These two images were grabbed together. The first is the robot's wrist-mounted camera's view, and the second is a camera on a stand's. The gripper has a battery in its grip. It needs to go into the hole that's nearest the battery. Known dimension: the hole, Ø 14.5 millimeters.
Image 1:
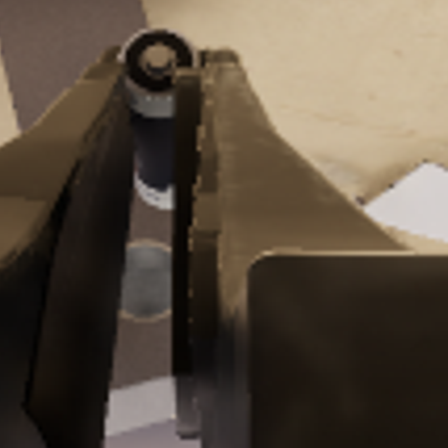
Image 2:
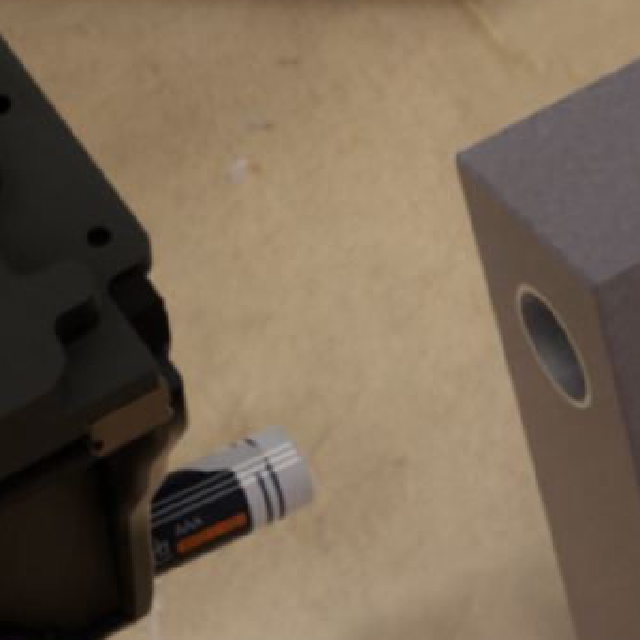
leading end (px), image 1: [168, 180]
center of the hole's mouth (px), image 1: [145, 280]
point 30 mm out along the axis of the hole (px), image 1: [134, 214]
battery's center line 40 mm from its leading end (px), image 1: [159, 69]
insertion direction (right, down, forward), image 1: [0.00, 0.62, 0.79]
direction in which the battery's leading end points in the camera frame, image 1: [-0.01, 0.54, 0.84]
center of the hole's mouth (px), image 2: [553, 346]
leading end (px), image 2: [295, 464]
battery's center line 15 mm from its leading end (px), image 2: [183, 515]
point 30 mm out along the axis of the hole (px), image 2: [334, 463]
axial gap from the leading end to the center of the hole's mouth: 32.4 mm
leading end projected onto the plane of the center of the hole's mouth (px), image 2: [529, 338]
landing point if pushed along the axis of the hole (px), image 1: [175, 255]
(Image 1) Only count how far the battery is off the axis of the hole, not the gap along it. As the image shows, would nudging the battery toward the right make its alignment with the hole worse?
Yes
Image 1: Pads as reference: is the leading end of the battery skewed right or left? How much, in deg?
0°
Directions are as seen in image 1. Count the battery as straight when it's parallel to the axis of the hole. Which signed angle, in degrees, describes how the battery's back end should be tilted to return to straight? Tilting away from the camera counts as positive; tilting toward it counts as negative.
+5°
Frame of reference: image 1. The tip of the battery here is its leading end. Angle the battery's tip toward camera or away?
toward
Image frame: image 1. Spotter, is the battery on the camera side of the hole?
No
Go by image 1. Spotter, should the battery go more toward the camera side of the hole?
Yes
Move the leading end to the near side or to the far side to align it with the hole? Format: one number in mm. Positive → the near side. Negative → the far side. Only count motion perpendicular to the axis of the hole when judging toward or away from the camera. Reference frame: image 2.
7.2
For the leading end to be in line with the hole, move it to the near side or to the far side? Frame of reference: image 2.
near side
